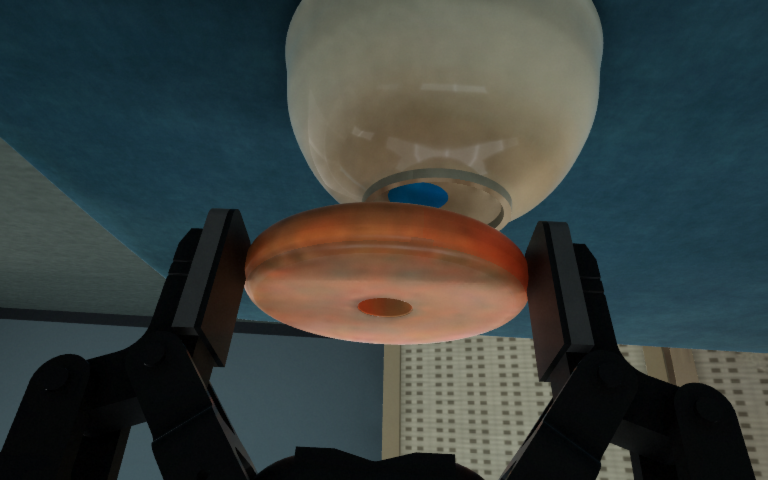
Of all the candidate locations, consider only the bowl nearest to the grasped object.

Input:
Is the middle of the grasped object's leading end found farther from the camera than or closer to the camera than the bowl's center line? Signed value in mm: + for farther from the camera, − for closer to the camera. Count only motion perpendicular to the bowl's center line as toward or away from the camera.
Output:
-0.9
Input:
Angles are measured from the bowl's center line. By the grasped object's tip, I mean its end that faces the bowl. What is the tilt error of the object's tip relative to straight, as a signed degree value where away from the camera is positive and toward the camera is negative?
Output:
+4°
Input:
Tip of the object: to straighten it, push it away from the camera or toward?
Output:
Toward
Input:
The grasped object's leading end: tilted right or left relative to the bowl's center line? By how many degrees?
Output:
1 deg left
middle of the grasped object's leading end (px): (386, 268)
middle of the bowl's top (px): (435, 215)
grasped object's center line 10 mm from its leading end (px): (385, 296)
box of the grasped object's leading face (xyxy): [253, 197, 522, 312]
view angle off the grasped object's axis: 66 deg
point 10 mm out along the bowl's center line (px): (435, 242)
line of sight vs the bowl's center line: 63 deg
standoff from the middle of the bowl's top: 20.1 mm
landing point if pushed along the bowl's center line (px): (390, 212)
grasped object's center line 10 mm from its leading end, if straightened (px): (385, 297)
